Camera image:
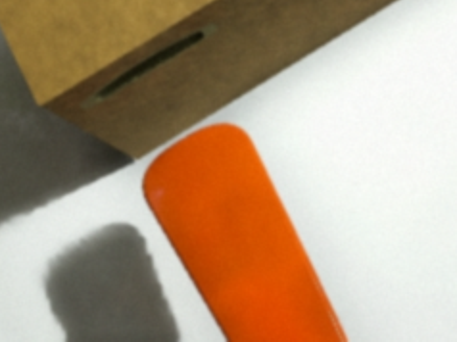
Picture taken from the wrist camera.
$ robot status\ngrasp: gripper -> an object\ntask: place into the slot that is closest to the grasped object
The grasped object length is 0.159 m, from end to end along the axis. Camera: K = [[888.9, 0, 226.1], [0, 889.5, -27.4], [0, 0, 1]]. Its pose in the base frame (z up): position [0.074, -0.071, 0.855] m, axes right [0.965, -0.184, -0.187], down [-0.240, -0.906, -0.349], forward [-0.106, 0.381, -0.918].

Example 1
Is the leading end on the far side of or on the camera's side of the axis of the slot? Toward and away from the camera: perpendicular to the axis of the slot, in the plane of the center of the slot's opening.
Far side
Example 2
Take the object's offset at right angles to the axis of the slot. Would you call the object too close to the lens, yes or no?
No
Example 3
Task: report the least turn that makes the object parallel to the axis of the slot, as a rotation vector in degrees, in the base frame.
[0, 0, 1]
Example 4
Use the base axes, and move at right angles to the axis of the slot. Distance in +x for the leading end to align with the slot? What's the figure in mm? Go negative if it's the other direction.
2.0
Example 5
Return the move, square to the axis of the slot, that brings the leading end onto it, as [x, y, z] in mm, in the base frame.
[2.0, 0.7, 10.3]
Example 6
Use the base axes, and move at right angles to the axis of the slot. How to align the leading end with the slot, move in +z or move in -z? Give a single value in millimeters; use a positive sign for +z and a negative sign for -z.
10.3
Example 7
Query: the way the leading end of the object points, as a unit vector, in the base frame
[-0.31, 0.95, 0.00]
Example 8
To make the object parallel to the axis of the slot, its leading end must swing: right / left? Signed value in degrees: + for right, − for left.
-1
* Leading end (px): [182, 139]
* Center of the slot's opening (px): [147, 65]
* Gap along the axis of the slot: 12.5 mm
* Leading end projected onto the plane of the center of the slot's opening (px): [152, 84]
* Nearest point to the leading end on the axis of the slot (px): [179, 122]
